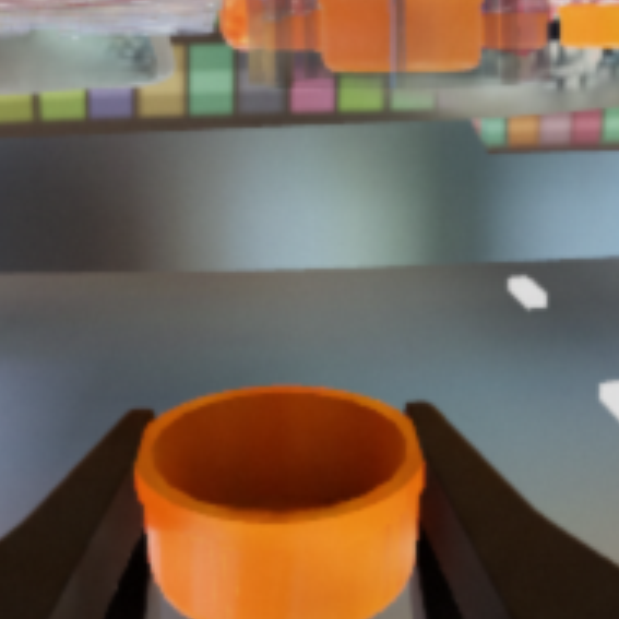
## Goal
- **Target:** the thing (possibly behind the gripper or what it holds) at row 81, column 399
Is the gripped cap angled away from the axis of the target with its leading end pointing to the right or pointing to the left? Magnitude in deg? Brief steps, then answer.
Leading end at (279, 445)
10 mm back along its center line: (281, 522)
If it were straight, that would be at (281, 525)
The difference has a component of 0.2 px to the left
At about 8.92 px/mm, that's 0.2 / 8.92 = 0.0 mm
Its back end leans asin(0.0 / 10) = 0° that way
So: 0°
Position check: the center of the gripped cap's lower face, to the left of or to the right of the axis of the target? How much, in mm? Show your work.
Leading end at (279, 445), target at (399, 81)
Gap along the axis ≈ 39.3 mm
Pushed straight on, it lands at (269, 78)
Its miss has a component of 129.3 px to the left
Scale that way ≈ 10.77 px/mm
Offset = 129.3 / 10.77 = 12.0 mm
So: 12.0 mm left
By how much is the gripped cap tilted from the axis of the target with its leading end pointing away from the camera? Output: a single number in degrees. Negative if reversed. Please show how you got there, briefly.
Leading end at (279, 445)
10 mm back along its center line: (281, 522)
If it were straight, that would be at (281, 525)
The difference has a component of 2.9 px further from the camera
At about 4.26 px/mm, that's 2.9 / 4.26 = 0.7 mm
Its back end leans asin(0.7 / 10) = 4° that way, so its leading end points nearer to the camera
So: -4
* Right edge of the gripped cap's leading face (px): (425, 443)
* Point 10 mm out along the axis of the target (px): (400, 196)
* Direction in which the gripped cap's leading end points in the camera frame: [-0.02, -0.98, -0.19]
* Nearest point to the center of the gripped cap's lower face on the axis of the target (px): (398, 498)
